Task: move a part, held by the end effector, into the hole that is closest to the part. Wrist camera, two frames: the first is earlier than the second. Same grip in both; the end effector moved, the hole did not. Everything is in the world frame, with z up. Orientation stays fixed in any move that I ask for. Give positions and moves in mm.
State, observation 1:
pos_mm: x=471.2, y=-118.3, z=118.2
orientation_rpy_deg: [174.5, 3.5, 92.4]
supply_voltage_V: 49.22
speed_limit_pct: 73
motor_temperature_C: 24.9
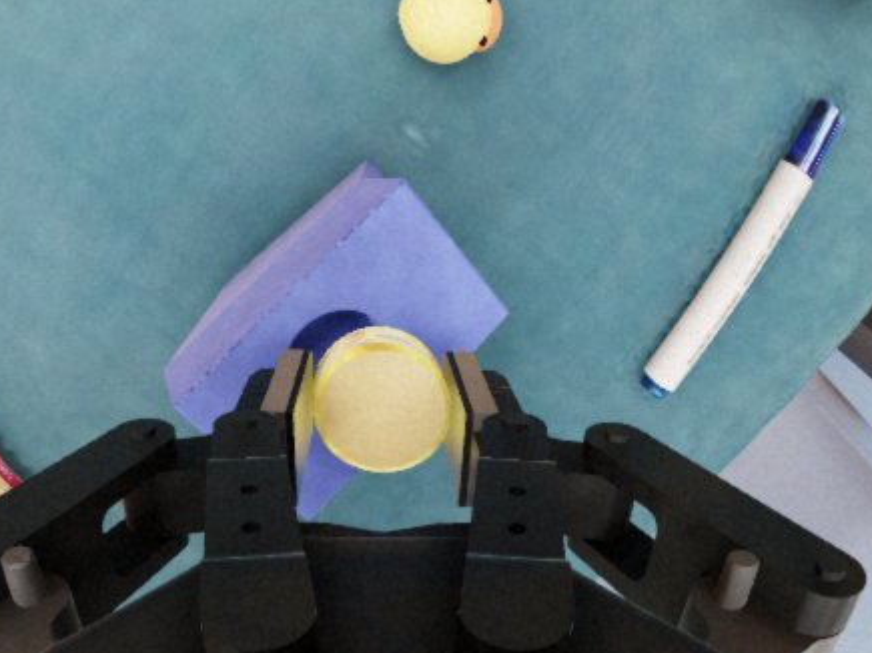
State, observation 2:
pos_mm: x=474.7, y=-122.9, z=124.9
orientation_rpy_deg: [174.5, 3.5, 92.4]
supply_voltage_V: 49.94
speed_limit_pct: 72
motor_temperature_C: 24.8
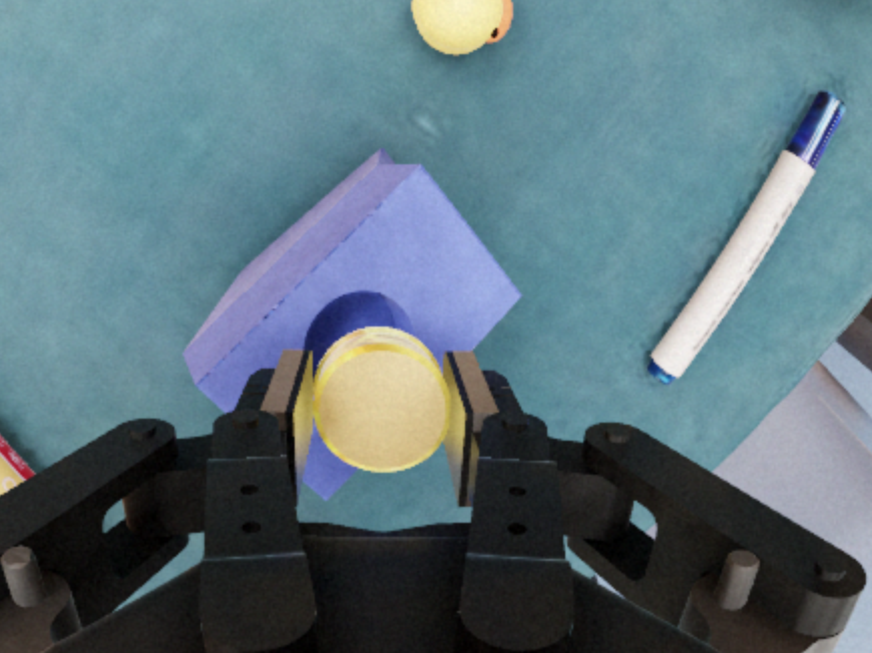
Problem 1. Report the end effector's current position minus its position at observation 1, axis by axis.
x=3.5, y=-4.6, z=6.7
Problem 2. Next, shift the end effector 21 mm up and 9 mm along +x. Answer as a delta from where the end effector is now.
x=9.0, y=0.0, z=21.0
